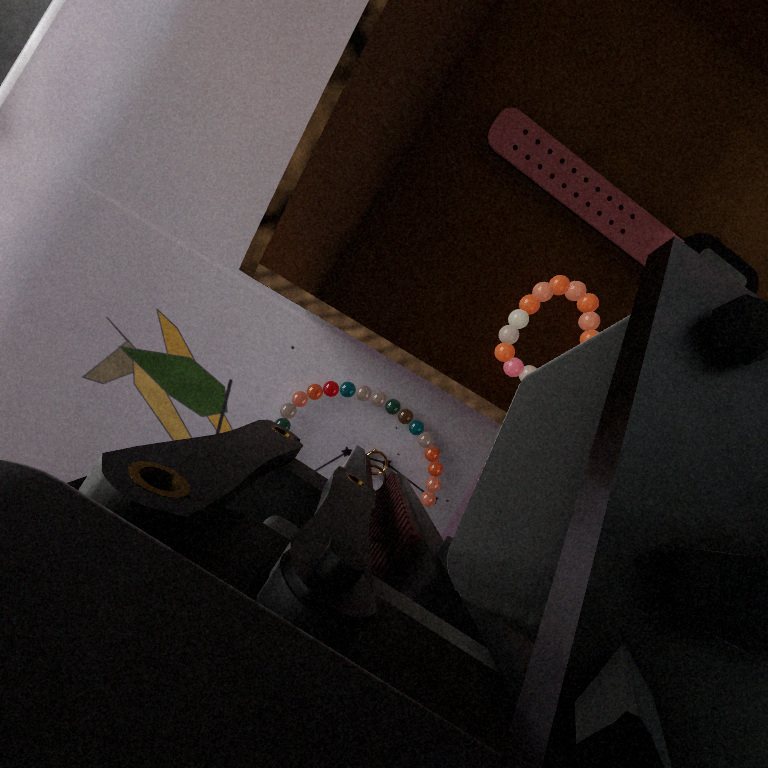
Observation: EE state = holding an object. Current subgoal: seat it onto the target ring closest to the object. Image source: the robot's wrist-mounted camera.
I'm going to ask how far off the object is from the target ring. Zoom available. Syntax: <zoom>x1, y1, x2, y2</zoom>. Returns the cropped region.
<zoom>300, 420, 400, 520</zoom>
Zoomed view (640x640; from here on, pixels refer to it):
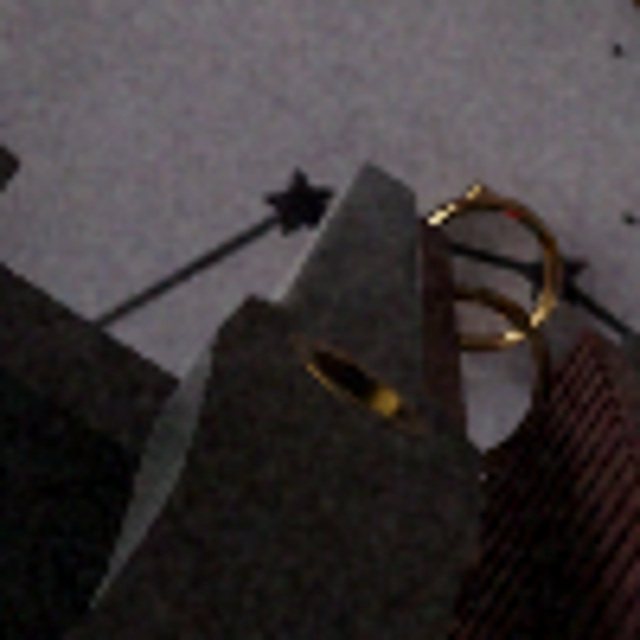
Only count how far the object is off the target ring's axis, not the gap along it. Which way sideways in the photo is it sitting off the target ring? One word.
left
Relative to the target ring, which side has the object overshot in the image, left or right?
Left
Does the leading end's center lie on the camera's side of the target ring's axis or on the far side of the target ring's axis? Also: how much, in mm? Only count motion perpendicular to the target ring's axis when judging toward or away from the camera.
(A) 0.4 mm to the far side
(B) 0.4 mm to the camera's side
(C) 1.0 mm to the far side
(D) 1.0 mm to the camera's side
D
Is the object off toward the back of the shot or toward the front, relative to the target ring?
Toward the front
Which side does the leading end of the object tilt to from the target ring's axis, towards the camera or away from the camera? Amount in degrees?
Can't tell exactly from this view: somewhere between 19 degrees towards and 11 degrees away. I'd look again from closer, or from another side.
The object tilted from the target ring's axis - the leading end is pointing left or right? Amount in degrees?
Hard to tell from this view: probably between 27 degrees left and 4 degrees right. A closer look or another angle would help.
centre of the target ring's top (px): [482, 272]
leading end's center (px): [463, 377]
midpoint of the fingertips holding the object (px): [431, 416]
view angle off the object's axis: 13 degrees
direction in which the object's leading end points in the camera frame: [-0.08, 0.04, 1.00]
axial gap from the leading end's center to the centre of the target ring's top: 25.2 mm
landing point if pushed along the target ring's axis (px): [447, 266]
